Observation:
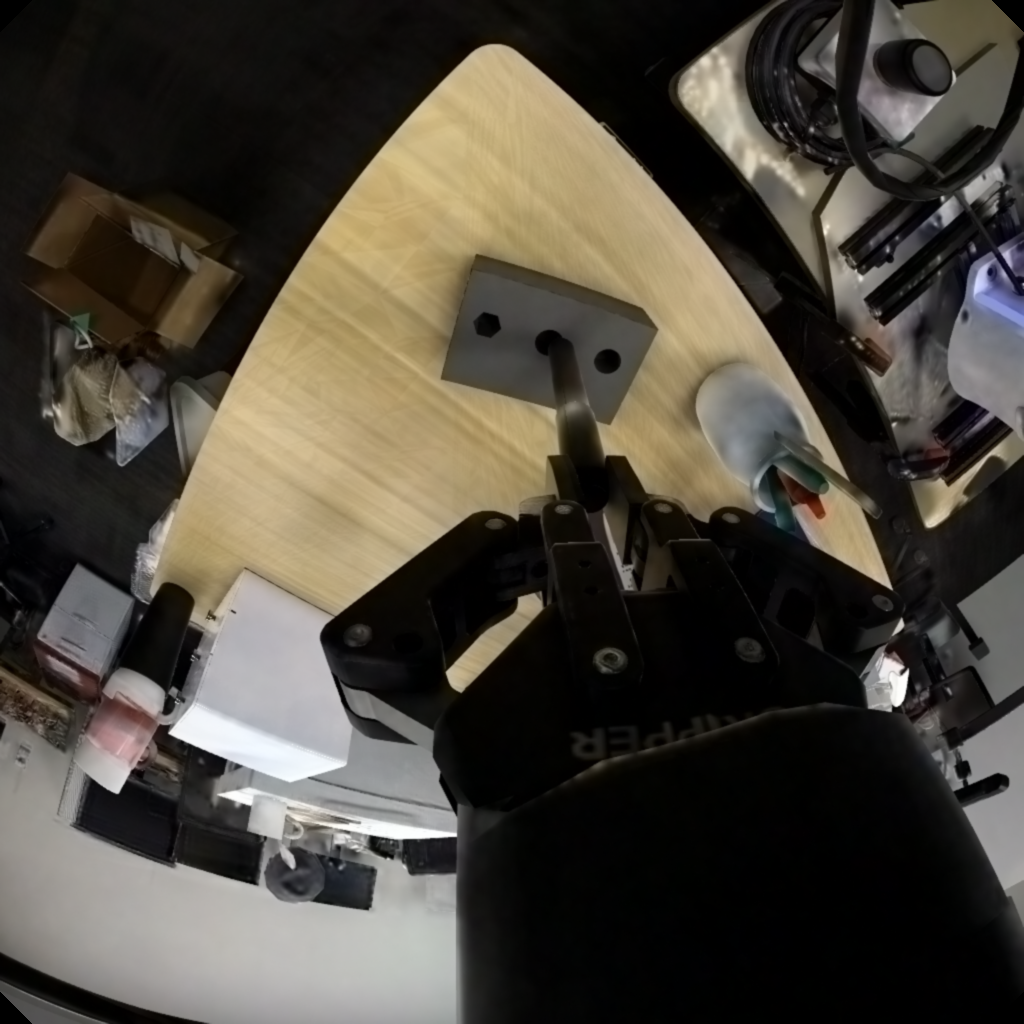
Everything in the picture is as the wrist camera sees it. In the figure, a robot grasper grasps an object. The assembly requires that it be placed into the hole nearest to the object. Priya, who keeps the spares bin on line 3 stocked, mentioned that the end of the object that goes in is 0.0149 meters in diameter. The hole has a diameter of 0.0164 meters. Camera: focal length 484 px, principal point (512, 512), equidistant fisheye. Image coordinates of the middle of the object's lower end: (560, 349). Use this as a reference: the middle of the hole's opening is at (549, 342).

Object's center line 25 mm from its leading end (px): (564, 366)
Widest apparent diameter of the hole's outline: 29 px
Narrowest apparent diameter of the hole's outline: 26 px
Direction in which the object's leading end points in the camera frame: [0.01, -0.65, 0.76]
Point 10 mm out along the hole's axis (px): (550, 349)
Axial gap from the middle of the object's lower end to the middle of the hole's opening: 2.8 mm
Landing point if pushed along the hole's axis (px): (560, 347)
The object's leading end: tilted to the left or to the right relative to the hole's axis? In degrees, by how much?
0.9° right
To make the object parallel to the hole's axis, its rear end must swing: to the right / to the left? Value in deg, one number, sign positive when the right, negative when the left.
0.9
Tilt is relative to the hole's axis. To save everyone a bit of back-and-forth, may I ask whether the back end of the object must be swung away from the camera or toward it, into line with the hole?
Away
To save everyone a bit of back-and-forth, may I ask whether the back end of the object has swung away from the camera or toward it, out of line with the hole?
Toward
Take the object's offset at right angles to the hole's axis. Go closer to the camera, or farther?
Closer.
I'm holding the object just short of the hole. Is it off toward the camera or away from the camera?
It's off away from the camera.
